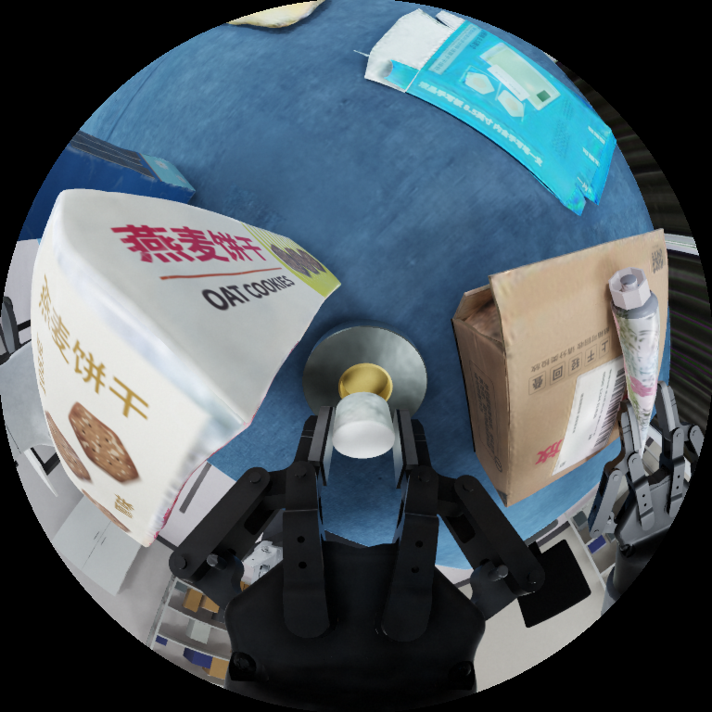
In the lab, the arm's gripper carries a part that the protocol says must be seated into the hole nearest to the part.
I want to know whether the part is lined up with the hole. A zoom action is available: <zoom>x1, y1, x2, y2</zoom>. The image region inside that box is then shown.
<zoom>280, 350, 430, 500</zoom>
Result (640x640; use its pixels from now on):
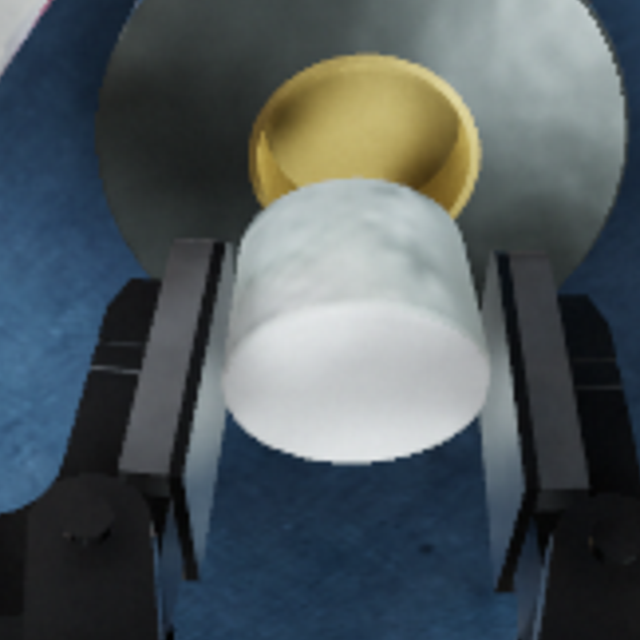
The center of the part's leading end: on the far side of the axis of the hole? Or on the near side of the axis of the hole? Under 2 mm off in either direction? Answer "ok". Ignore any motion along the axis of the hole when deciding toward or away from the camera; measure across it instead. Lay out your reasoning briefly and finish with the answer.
Leading end at (351, 257), hole at (364, 161)
Gap along the axis ≈ 27.1 mm
Pushed straight in, it lands at (348, 161)
Its miss has a component of 0.9 px to the near side
Scale that way ≈ 5.44 px/mm
Offset = 0.9 / 5.44 = 0.2 mm
Answer: ok
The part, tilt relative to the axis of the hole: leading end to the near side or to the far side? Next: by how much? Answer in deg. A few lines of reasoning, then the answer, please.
Leading end at (351, 257)
20 mm back along its center line: (356, 373)
If it were straight, that would be at (354, 349)
The difference has a component of 27.1 px to the far side
At about 6.12 px/mm, that's 27.1 / 6.12 = 4.4 mm
Its tail end leans asin(4.4 / 20) = 13° that way, so its leading end points to the near side
Answer: 13° to the near side
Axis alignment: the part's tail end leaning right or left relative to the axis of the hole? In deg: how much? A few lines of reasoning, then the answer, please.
Leading end at (351, 257)
20 mm back along its center line: (356, 373)
If it were straight, that would be at (354, 349)
The difference has a component of 1.1 px right
At about 8.1 px/mm, that's 1.1 / 8.1 = 0.1 mm
Its tail end leans asin(0.1 / 20) = 0° that way
Answer: 0°
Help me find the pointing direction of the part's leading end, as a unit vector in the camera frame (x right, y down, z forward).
[-0.01, -0.57, 0.82]
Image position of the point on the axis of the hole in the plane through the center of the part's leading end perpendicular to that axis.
(369, 257)
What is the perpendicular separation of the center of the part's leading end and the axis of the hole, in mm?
2.5
